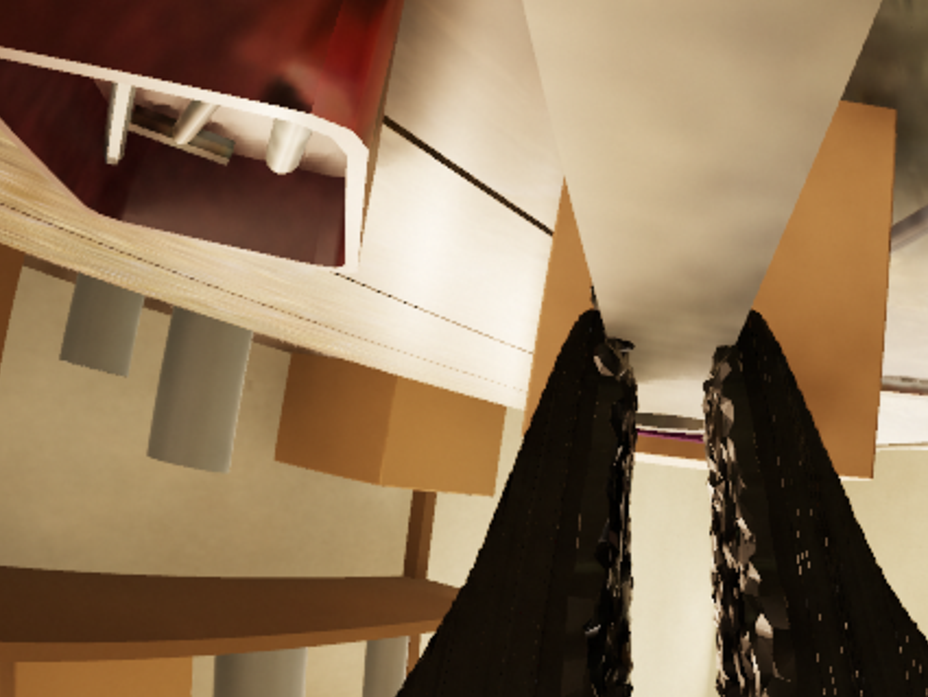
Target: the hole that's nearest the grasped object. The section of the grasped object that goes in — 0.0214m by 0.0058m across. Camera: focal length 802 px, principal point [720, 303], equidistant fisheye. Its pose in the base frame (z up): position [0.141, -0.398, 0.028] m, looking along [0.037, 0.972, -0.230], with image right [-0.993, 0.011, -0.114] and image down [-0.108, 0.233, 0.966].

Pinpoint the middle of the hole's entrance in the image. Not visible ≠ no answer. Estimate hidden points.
[706, 416]
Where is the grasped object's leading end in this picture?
[665, 412]
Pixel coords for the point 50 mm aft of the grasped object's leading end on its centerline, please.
[672, 333]
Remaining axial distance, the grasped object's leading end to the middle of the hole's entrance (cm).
Can't tell exactly when looking along the axis: probably 0.00 to 0.70 cm. A side view would help.
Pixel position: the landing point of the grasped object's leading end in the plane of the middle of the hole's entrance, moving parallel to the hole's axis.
[665, 415]
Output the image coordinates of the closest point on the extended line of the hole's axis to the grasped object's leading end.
[707, 413]
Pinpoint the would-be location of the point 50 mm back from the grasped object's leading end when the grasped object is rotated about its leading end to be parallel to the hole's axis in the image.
[667, 362]
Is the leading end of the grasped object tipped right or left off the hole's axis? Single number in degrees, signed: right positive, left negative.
0
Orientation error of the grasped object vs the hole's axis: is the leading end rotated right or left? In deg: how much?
0°
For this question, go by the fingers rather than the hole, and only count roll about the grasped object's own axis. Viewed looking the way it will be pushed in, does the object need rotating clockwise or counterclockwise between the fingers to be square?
counterclockwise
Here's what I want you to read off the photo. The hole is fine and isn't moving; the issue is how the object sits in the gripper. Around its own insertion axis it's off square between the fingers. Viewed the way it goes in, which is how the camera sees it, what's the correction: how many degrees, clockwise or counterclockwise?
6 degrees counterclockwise
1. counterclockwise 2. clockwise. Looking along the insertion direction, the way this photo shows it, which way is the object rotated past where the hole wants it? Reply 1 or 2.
1
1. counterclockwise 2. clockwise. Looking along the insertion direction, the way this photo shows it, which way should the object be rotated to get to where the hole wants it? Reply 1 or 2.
2
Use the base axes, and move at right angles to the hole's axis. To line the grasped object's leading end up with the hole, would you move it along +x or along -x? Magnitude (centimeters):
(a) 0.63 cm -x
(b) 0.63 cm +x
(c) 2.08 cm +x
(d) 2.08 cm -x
a
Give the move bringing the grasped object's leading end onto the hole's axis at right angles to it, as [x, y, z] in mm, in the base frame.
[-6.3, 0.5, -0.6]
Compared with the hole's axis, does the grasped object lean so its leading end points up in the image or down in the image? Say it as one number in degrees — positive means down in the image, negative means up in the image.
3
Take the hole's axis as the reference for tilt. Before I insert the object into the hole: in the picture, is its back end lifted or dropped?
Lifted
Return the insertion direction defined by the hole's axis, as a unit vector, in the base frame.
[0.08, 1.00, 0.00]
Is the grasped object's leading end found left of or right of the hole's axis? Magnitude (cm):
left, 0.64 cm
